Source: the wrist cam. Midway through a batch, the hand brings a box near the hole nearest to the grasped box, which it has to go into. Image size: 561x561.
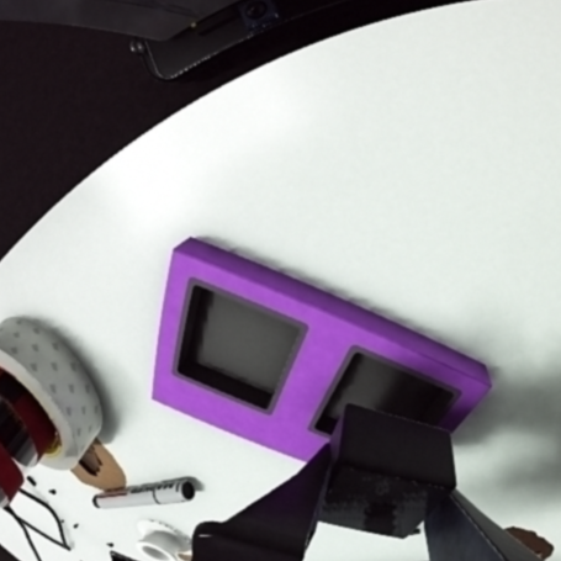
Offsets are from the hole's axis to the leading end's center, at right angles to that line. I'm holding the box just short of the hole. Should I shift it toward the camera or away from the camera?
I should shift it toward the camera.
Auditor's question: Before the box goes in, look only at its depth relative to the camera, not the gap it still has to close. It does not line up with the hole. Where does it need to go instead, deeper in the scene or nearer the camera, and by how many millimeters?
Nearer the camera, 8 mm
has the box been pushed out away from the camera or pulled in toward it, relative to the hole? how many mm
pushed out away from the camera, 8 mm
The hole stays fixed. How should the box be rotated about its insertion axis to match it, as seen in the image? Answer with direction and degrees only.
clockwise 6 degrees
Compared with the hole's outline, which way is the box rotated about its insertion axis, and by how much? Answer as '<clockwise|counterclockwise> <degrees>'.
counterclockwise 6
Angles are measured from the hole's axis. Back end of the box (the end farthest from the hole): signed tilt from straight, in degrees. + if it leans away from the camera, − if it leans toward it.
4°
